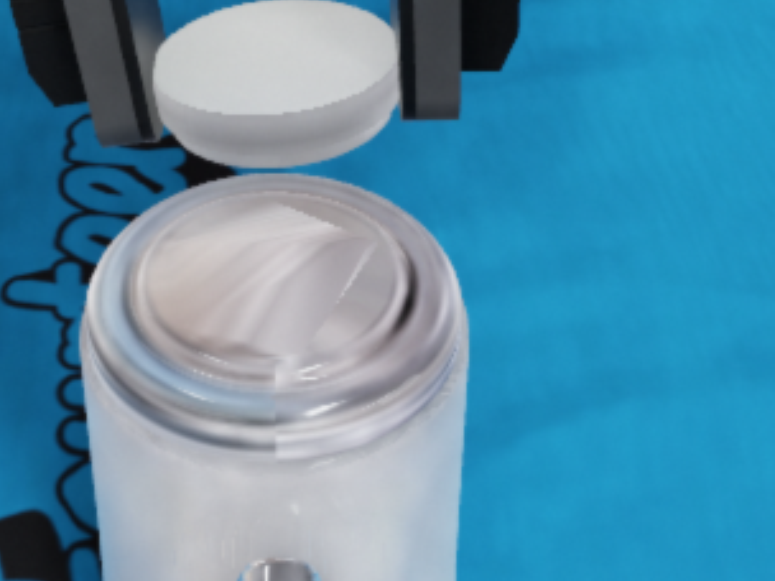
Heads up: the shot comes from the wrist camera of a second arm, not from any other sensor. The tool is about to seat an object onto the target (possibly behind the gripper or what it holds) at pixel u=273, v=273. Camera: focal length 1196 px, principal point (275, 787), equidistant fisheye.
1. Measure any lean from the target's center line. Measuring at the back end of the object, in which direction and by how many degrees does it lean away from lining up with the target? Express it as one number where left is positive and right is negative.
+5°

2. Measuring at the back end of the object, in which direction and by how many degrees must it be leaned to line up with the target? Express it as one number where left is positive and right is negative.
-5°

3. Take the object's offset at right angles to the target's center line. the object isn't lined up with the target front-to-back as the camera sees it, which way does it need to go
back, away from the camera

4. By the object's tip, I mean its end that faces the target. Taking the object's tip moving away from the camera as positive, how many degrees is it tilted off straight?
-4°

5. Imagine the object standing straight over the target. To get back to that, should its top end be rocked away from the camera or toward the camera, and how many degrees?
Toward the camera, 4 degrees.

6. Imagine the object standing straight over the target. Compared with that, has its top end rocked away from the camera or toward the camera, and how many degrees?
Away from the camera, 4 degrees.

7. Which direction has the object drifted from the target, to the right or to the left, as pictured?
It has drifted to the right.
